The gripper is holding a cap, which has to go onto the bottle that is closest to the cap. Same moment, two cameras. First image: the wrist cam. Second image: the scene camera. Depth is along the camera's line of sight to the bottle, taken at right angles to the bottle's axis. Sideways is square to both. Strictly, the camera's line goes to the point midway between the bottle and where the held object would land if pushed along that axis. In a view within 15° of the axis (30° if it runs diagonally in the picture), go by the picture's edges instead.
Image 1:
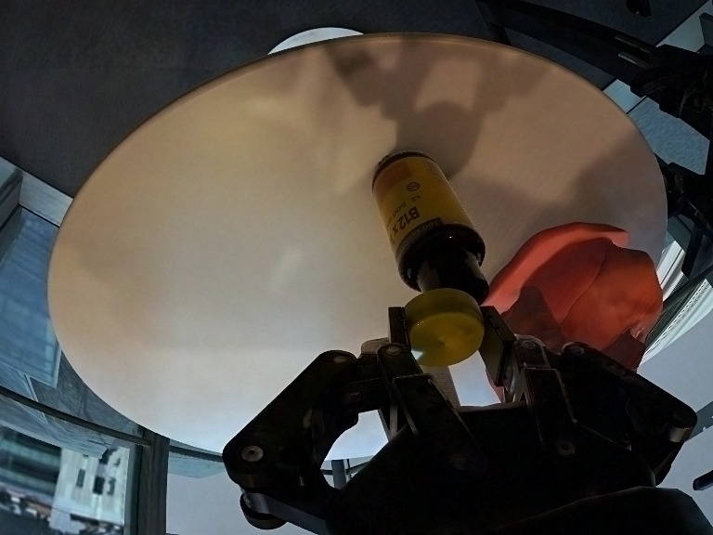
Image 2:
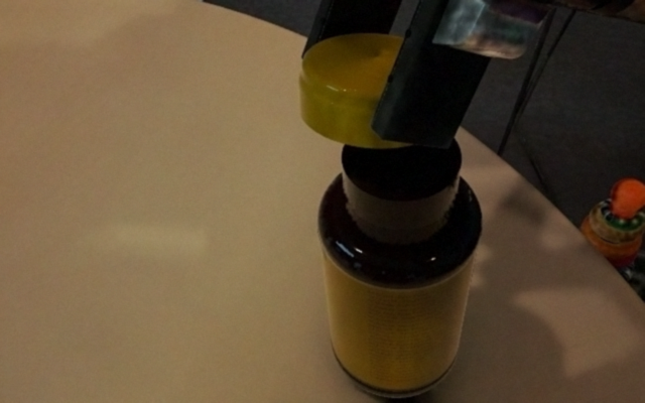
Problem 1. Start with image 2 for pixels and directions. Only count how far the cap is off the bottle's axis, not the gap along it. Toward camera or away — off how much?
9.8 mm away from the camera.

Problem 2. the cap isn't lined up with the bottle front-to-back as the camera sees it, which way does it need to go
forward, toward the camera

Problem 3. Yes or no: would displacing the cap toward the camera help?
Yes

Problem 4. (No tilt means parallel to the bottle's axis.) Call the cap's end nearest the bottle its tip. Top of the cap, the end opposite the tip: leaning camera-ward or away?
Away

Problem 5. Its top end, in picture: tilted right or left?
right

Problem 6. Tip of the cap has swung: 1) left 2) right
1

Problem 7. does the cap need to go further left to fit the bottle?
no
